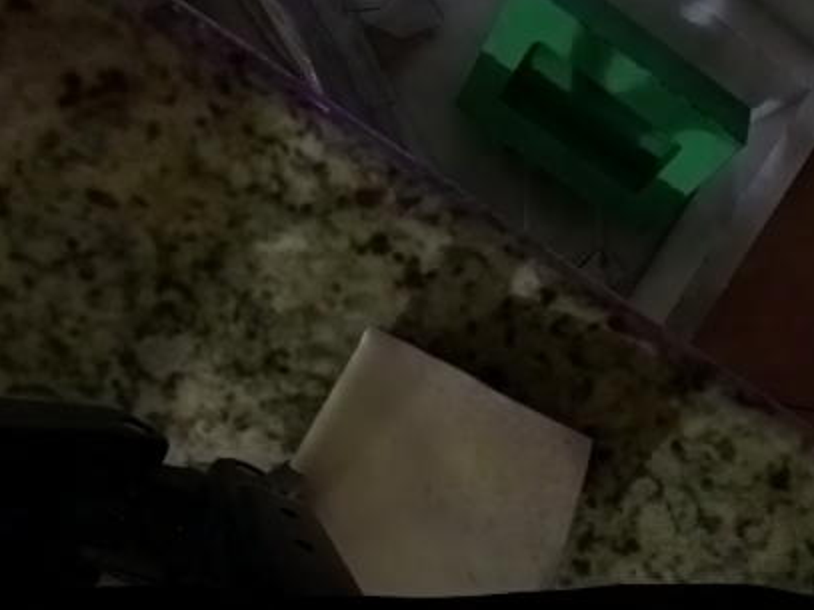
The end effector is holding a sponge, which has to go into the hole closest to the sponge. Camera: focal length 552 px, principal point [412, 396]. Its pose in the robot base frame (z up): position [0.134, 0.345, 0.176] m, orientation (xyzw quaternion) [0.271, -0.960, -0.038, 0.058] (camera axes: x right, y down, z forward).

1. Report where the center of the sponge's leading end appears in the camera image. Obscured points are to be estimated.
[469, 398]

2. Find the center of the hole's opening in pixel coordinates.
[589, 121]

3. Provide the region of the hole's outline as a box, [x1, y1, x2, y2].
[497, 36, 686, 195]

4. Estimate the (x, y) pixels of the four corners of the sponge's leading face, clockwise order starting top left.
[370, 321], [596, 435], [557, 465], [356, 364]

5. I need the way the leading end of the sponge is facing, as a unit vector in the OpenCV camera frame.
[0.38, -0.76, 0.53]

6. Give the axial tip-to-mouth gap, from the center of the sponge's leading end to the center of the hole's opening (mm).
150 mm

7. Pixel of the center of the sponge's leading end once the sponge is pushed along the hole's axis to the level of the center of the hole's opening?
[586, 130]

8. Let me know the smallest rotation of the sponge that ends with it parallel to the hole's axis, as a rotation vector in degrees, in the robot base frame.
[-1, 0, 0]

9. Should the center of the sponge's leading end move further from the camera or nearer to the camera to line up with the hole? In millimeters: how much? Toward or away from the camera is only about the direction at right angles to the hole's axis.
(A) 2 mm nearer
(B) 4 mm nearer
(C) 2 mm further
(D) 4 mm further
B

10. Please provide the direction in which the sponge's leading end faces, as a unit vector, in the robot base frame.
[0.00, -0.82, -0.57]

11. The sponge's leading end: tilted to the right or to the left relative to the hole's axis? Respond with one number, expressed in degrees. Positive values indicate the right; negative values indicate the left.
-0.5

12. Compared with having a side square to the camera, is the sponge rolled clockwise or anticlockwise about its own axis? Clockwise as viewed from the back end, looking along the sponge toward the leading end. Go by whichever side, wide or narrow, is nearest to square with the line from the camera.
clockwise

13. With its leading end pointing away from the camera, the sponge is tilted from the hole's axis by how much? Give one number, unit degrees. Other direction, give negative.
1.1

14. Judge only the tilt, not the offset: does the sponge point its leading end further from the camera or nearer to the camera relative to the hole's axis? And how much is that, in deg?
further, 1.1°

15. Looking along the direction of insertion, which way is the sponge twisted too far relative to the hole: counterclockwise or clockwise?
counterclockwise

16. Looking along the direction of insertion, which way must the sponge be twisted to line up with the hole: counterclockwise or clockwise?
clockwise
